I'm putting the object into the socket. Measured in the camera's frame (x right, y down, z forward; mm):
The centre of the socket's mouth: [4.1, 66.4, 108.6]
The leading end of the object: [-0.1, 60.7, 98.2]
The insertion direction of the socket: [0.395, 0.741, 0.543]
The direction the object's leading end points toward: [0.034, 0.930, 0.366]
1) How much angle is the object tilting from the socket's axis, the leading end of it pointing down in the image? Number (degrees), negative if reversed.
14.7
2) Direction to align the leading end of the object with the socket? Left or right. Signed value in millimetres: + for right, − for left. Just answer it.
-0.4
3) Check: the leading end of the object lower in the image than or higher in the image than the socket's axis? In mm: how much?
lower, 5.0 mm
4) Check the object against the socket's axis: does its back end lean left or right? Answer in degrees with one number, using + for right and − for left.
20.5
